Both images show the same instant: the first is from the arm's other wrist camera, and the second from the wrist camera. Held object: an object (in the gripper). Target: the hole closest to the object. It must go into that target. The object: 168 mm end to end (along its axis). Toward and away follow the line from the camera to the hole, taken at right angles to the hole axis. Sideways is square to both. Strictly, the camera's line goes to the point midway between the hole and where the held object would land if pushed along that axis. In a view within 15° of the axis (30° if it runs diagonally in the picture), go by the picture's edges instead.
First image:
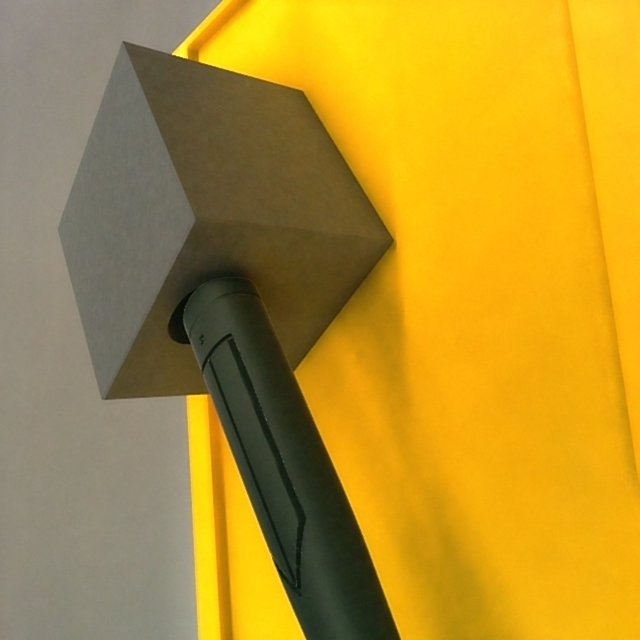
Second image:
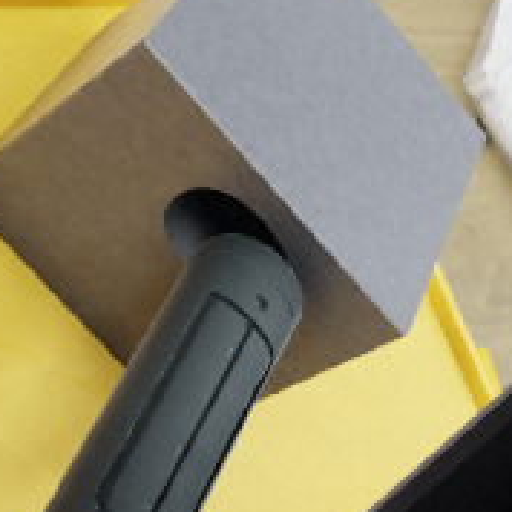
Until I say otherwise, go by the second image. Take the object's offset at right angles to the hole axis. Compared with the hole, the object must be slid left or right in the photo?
Left

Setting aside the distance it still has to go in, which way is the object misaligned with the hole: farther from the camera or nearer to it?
Farther
